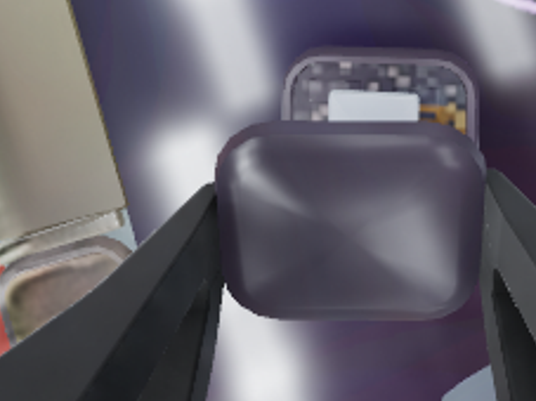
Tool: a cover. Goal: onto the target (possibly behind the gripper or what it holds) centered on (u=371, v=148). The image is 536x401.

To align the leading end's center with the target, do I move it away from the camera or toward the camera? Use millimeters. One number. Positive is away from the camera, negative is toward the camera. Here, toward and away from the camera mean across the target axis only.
0.4

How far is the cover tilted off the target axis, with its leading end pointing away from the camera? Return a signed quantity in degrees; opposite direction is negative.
-12.0

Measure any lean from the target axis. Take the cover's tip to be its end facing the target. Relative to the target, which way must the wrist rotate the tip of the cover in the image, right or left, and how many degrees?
Right, 10.0 degrees

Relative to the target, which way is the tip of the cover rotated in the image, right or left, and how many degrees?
Left, 10.0 degrees

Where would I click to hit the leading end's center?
[350, 218]

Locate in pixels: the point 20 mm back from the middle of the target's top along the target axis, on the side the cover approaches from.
[362, 180]

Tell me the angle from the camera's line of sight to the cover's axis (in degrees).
37.0°

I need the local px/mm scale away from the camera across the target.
4.5

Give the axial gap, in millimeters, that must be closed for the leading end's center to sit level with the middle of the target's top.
38.7 mm

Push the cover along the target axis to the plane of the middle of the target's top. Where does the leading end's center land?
[372, 146]
